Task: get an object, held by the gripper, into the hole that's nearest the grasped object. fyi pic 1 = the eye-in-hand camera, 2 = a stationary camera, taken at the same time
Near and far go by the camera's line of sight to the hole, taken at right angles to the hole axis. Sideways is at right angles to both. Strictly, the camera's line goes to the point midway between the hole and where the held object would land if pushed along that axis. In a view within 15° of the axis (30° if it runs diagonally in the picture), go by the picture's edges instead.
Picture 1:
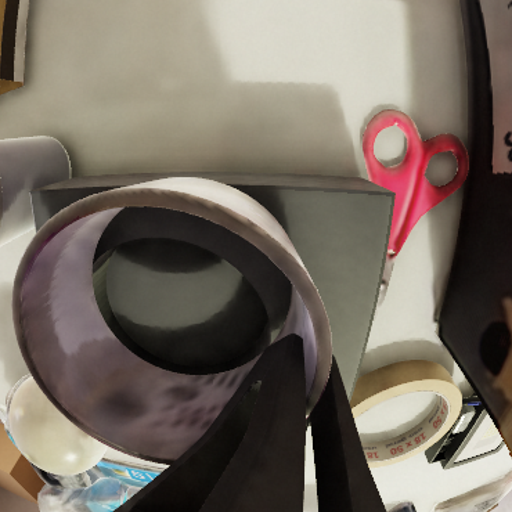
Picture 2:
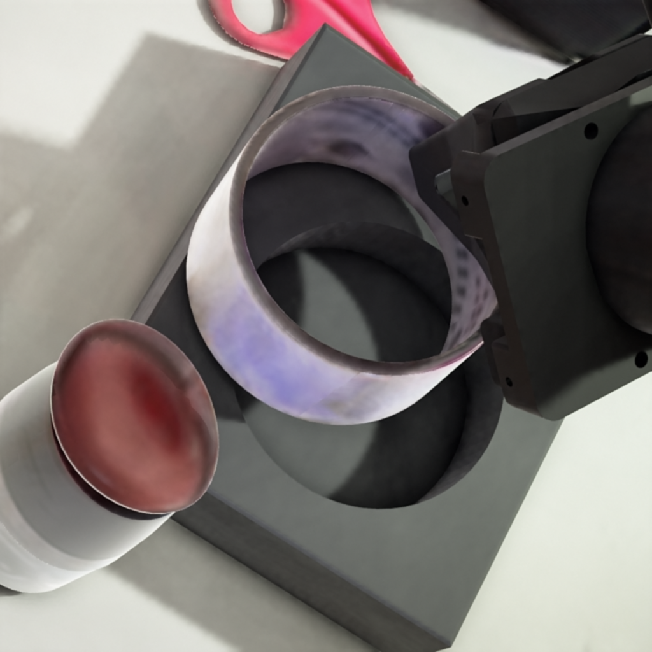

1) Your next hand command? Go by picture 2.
Swing the object's tail end 2° right and 5° down in the image, pivoting on its leading end. Shift the object 14 mm right and 20 mm down in the image. Then push it straight in.

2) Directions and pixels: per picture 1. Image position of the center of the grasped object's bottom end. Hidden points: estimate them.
(186, 292)

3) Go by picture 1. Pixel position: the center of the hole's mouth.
(168, 333)

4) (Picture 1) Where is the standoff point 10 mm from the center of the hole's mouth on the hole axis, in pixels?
(161, 349)

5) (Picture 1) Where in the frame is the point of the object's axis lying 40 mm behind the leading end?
(158, 362)

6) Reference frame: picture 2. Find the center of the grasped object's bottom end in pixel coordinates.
(327, 285)

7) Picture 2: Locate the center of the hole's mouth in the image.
(370, 363)

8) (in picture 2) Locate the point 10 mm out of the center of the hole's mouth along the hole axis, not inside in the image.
(383, 354)

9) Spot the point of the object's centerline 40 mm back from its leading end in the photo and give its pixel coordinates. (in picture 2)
(376, 231)

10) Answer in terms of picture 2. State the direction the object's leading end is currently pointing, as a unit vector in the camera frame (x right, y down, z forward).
[-0.32, 0.33, 0.89]

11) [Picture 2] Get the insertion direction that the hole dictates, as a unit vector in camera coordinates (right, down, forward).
[-0.35, 0.24, 0.90]

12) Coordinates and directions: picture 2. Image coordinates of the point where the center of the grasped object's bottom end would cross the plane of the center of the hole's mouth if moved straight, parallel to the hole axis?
(321, 289)

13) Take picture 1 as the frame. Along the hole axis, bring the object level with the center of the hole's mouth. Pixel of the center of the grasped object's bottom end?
(189, 287)

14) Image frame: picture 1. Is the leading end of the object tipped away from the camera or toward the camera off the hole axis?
Away

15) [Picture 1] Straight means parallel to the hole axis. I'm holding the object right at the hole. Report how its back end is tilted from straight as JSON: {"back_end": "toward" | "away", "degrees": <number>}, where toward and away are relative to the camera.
{"back_end": "toward", "degrees": 5}
